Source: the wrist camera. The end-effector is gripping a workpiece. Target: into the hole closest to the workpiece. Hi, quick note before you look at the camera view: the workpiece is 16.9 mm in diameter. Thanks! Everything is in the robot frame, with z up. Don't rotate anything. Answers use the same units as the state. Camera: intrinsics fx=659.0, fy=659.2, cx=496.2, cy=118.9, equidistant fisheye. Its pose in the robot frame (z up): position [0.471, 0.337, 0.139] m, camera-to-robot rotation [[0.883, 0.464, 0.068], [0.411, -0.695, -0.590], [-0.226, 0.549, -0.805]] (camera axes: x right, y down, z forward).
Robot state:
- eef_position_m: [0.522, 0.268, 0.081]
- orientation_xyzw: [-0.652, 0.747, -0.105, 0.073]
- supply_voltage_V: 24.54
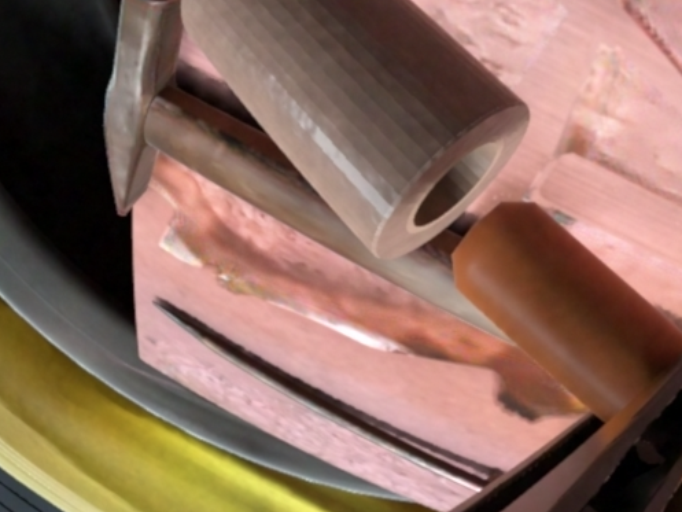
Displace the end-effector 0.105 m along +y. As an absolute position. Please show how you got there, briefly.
Now at [0.522, 0.268, 0.081]
Move by [0.000, 0.105, 0.000]
x: 0.522 + 0.000 = 0.522
y: 0.268 + 0.105 = 0.373
z: 0.081 + 0.000 = 0.081
So: [0.522, 0.373, 0.081]
